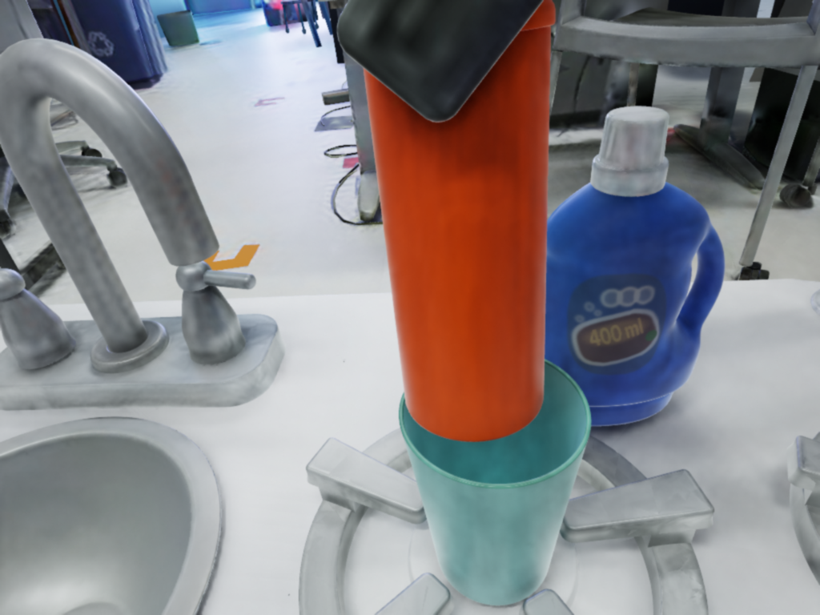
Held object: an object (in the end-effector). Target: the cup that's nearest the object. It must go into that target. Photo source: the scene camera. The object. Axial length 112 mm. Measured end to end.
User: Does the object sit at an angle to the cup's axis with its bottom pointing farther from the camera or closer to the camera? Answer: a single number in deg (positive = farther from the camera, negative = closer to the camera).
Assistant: -6
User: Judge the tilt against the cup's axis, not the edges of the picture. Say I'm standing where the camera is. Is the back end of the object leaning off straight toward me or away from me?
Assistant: Away
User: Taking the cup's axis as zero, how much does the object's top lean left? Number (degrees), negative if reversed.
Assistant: 1
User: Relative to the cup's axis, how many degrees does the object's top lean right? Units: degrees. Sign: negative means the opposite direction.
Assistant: -1
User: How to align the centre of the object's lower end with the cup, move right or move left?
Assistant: right
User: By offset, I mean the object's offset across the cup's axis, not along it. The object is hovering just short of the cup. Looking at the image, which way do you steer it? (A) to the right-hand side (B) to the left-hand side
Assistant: A
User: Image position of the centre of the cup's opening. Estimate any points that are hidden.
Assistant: (492, 407)
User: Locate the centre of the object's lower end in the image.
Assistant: (473, 395)
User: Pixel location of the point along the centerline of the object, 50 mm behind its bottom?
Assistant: (462, 208)
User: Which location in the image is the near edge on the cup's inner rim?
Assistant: (495, 483)
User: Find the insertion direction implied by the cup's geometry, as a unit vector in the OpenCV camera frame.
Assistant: [0.09, 0.82, 0.57]
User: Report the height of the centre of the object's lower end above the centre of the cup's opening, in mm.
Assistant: 3.5 mm
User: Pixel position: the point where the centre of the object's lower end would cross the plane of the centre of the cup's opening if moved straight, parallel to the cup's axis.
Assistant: (473, 405)
